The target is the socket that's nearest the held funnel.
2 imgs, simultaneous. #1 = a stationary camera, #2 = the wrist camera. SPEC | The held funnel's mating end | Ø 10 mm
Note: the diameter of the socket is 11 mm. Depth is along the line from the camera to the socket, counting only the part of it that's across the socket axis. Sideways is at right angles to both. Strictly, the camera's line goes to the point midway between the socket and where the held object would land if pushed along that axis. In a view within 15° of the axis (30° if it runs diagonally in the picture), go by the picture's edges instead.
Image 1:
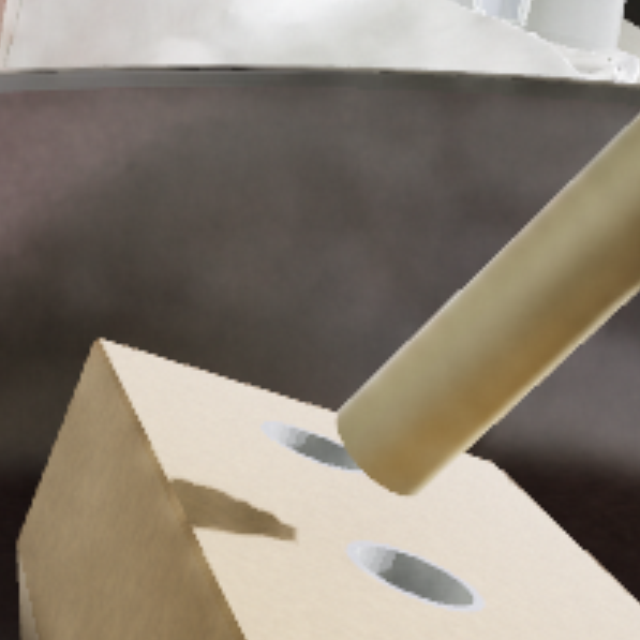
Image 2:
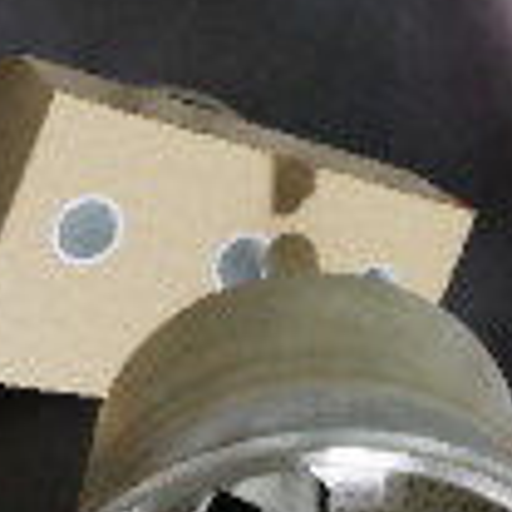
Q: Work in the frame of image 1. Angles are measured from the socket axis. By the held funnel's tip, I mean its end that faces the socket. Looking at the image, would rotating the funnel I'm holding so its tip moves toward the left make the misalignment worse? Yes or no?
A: Yes
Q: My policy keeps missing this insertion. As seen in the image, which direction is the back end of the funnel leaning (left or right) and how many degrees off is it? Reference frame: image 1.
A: Right, 21.7 degrees
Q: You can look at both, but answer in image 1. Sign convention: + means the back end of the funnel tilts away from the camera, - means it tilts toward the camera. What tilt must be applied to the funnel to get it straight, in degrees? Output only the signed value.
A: +16.4
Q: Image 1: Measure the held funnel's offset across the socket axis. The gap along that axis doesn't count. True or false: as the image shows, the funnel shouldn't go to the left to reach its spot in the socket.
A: True
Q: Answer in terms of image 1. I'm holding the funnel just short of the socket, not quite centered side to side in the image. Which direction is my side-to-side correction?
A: Rightward.
